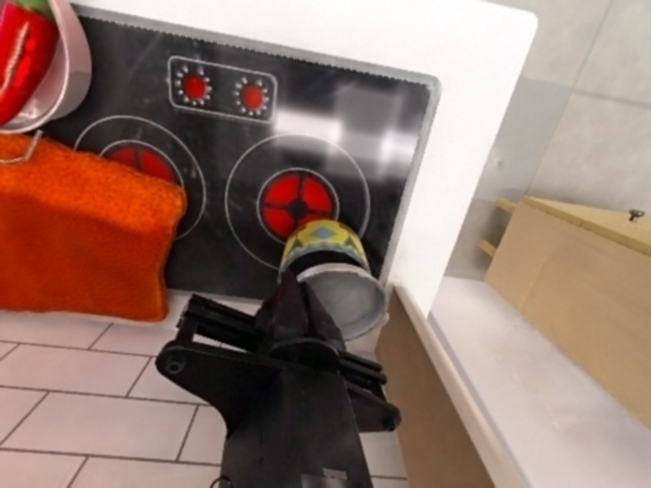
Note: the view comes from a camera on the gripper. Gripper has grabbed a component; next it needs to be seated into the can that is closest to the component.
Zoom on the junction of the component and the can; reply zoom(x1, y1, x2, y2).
zoom(260, 200, 430, 370)
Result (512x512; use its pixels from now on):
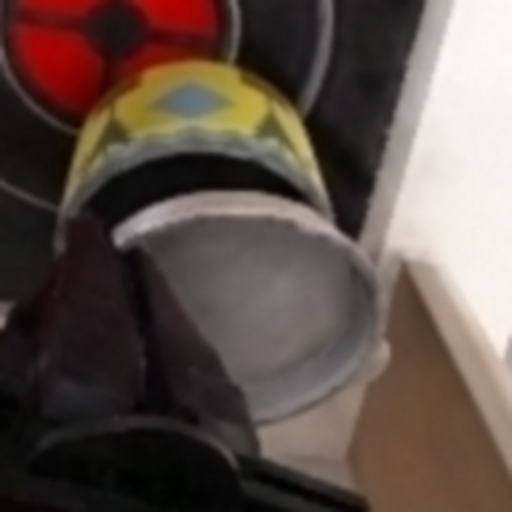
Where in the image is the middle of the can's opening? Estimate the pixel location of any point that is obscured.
(197, 278)
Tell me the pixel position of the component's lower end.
(220, 297)
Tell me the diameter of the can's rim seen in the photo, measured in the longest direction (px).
277 px
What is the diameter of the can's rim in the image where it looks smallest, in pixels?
233 px
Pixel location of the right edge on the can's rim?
(335, 269)
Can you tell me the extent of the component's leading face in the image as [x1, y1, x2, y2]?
[79, 189, 359, 386]
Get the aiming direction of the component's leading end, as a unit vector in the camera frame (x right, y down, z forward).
[-0.05, -0.59, 0.80]
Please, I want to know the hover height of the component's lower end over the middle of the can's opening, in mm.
6.6 mm
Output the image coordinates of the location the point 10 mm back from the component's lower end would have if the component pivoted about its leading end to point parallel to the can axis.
(223, 326)
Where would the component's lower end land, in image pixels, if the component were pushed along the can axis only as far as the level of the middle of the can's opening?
(219, 279)
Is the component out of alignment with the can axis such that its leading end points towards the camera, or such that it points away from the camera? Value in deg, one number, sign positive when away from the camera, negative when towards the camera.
-12.9
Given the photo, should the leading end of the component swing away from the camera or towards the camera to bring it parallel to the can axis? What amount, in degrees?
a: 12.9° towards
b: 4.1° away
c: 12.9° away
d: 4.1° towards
c
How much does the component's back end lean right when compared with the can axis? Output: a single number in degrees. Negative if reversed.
+1.0
